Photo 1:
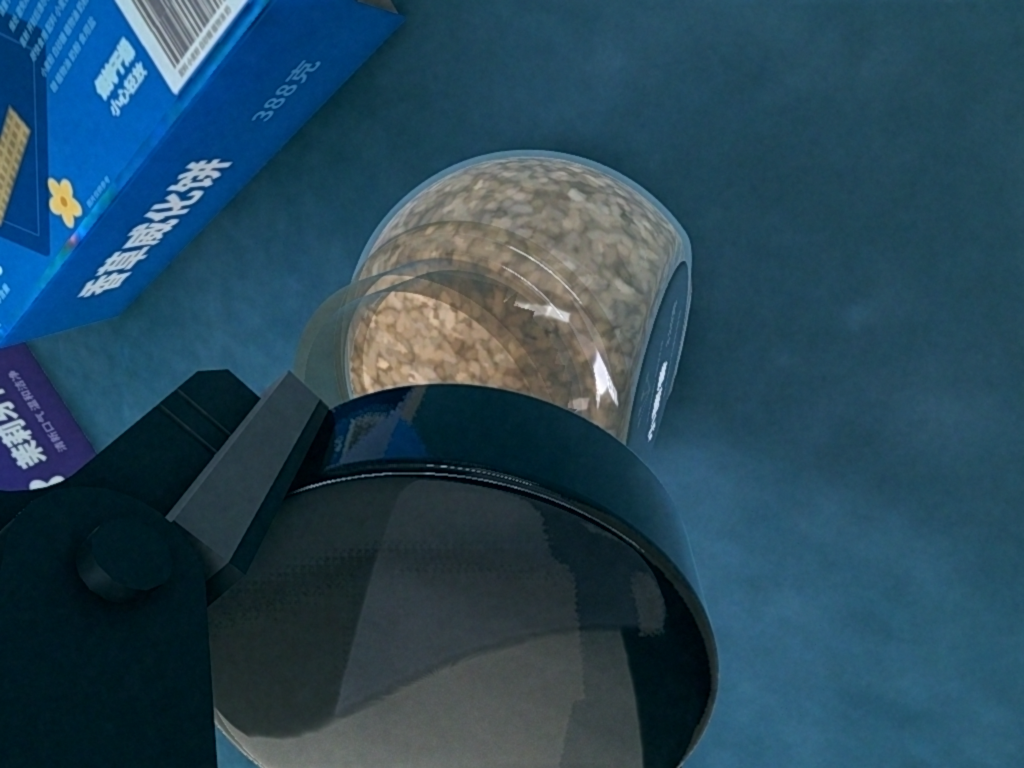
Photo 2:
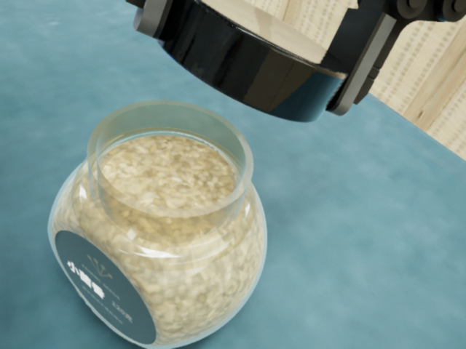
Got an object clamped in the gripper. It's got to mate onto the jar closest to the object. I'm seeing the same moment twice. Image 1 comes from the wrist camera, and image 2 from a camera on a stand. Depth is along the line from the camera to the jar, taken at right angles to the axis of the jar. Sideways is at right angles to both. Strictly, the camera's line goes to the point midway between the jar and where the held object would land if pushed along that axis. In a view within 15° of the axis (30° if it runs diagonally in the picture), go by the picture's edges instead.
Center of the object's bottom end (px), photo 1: (463, 578)
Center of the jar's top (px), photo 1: (415, 429)
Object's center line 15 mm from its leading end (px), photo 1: (448, 664)
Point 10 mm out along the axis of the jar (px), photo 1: (386, 451)
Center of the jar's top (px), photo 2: (174, 150)
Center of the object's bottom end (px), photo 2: (240, 71)
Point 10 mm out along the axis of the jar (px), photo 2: (176, 130)
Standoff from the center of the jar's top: 2.74 cm
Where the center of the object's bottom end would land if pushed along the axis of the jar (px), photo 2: (225, 128)
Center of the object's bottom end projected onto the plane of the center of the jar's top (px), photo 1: (533, 488)
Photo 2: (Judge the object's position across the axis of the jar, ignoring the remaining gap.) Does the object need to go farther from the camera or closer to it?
Closer to the camera, by 19.2 mm.
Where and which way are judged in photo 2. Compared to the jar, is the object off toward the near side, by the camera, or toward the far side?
Toward the far side, 19.2 mm.
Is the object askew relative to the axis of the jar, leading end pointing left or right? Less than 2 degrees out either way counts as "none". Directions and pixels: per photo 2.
Left
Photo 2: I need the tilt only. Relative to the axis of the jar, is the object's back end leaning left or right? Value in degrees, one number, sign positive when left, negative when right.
-13.7
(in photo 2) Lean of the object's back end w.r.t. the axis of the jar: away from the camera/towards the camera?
Away
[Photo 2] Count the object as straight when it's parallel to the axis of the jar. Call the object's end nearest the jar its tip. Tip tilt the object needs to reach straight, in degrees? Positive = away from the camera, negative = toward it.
+15.9°
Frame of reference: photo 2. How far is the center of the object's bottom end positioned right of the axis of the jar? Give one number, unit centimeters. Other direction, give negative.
+1.78
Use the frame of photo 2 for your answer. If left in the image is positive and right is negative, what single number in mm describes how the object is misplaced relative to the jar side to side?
-17.8 mm
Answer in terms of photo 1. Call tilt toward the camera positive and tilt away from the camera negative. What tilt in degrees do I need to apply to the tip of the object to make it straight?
+9.5°
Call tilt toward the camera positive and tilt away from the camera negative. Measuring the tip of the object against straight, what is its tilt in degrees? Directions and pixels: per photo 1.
-9.5°
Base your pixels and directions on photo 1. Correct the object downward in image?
No
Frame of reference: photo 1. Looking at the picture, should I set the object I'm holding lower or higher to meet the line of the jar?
higher
